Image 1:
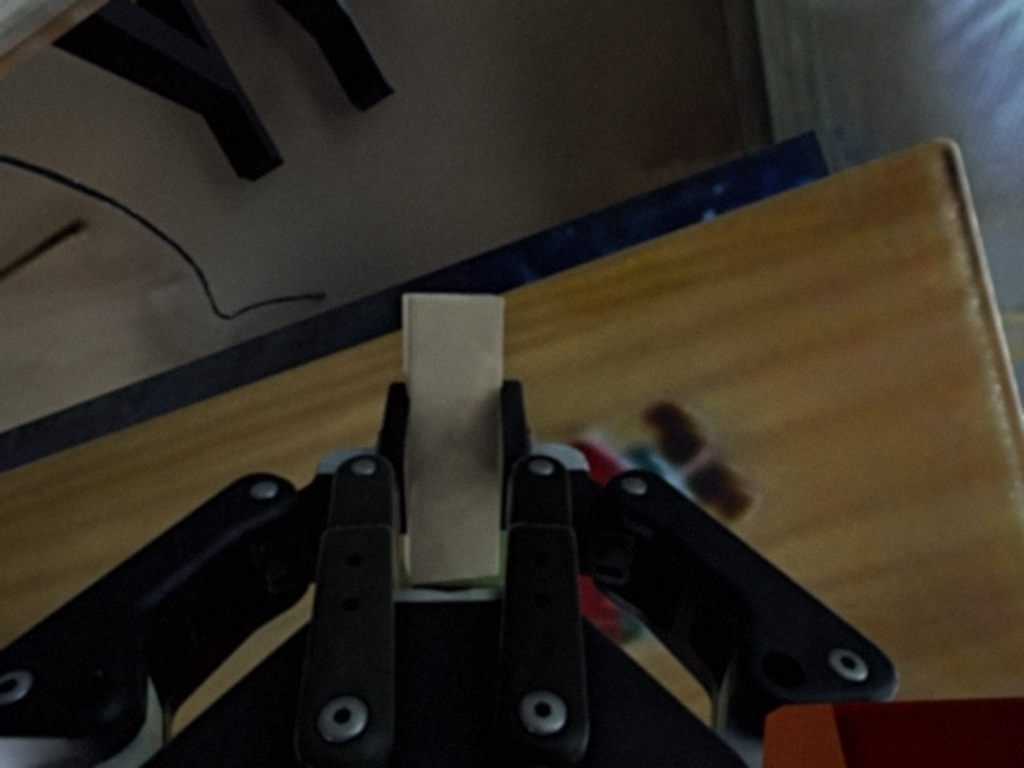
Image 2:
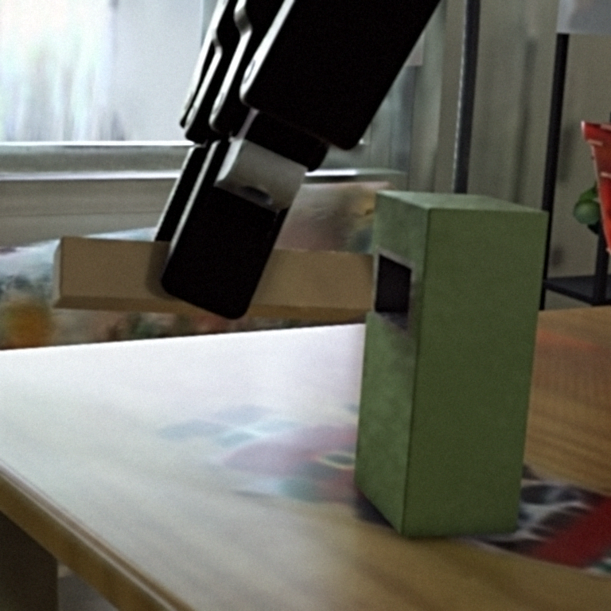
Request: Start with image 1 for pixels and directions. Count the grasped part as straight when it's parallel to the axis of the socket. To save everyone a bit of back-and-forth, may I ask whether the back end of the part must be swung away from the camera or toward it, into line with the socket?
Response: Away

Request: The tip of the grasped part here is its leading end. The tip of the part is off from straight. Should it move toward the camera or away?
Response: toward

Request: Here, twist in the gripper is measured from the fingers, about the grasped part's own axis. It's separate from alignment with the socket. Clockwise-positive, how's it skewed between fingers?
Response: -11°

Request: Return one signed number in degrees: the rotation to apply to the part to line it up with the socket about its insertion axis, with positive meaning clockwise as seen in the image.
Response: 18

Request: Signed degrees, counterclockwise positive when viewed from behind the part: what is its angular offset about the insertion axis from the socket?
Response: +18
